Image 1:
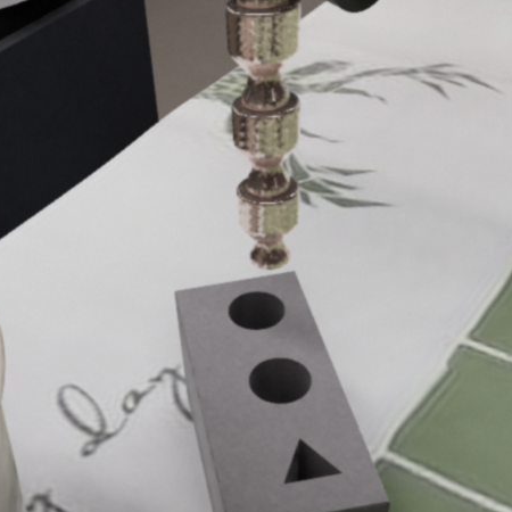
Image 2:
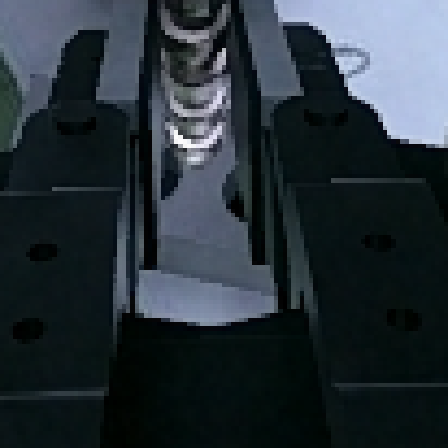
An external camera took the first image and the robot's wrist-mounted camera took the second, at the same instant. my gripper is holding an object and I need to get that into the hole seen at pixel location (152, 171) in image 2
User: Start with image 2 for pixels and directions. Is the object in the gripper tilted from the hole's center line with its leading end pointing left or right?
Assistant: Left
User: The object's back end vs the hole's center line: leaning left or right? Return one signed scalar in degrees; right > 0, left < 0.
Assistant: +3.9
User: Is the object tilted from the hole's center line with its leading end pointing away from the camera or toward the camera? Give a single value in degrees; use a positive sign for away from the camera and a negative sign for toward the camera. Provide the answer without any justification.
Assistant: +1.7
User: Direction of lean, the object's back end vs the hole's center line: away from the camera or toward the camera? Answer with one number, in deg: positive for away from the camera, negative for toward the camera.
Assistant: -1.7
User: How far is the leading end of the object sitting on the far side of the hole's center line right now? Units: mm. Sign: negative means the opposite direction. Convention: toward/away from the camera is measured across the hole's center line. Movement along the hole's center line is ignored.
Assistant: -6
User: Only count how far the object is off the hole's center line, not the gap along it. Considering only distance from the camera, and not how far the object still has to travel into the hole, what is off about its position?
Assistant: It is too close to the camera
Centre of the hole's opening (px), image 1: (280, 380)
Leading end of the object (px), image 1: (270, 259)
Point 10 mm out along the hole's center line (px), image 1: (280, 346)
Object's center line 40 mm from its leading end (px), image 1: (264, 50)
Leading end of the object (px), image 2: (195, 149)
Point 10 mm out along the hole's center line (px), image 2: (146, 156)
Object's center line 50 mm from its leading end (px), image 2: (194, 45)
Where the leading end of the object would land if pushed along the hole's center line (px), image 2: (203, 185)
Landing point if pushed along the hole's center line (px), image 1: (270, 341)
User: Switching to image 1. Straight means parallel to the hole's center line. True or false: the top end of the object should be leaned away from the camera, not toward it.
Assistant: False
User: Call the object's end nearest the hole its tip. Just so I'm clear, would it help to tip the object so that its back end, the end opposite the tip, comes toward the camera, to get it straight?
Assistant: Yes
